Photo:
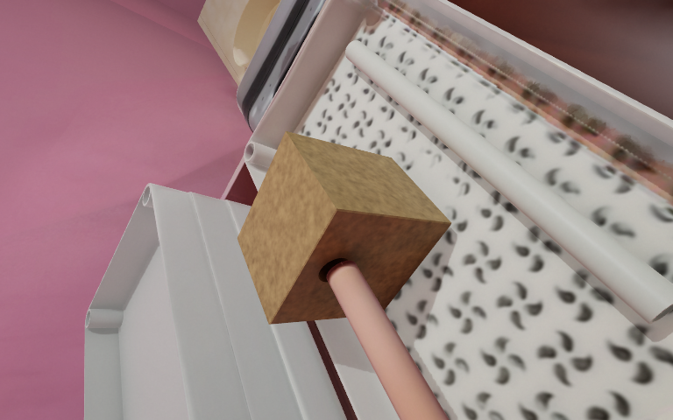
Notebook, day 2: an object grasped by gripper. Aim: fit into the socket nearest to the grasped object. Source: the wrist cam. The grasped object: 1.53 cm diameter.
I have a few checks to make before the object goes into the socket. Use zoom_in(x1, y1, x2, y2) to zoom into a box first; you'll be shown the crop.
zoom_in(250, 210, 430, 390)
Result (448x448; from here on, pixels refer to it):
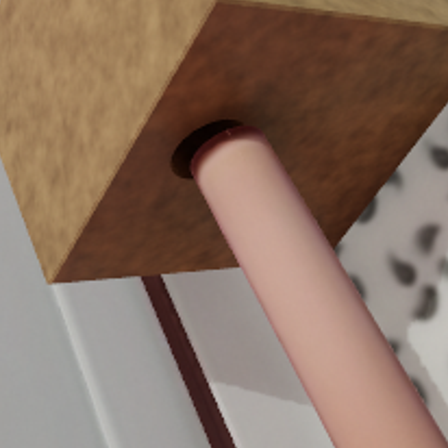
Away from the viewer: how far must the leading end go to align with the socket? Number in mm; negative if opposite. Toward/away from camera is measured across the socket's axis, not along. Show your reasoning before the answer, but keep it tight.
Leading end at (227, 153), socket at (210, 149)
Gap along the axis ≈ 2.6 mm
Pushed straight in, it lands at (221, 143)
Its miss has a component of 0.1 px toward the viewer
Scale that way ≈ 2.91 px/mm
Offset = 0.1 / 2.91 = 0.0 mm
So: 0.0
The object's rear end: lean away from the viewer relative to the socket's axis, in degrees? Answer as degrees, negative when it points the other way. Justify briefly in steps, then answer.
Leading end at (227, 153)
50 mm back along its center line: (364, 397)
If it were straight, that would be at (364, 391)
The difference has a component of 4.5 px away from the viewer
At about 2.1 px/mm, that's 4.5 / 2.1 = 2.1 mm
Its rear end leans asin(2.1 / 50) = 2° that way, so its leading end points toward the viewer
So: 2
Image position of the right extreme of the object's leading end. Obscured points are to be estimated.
(263, 132)
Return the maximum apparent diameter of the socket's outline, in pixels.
86 px
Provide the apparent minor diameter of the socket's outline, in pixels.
47 px
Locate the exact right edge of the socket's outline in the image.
(247, 128)
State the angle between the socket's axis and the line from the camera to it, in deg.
57°
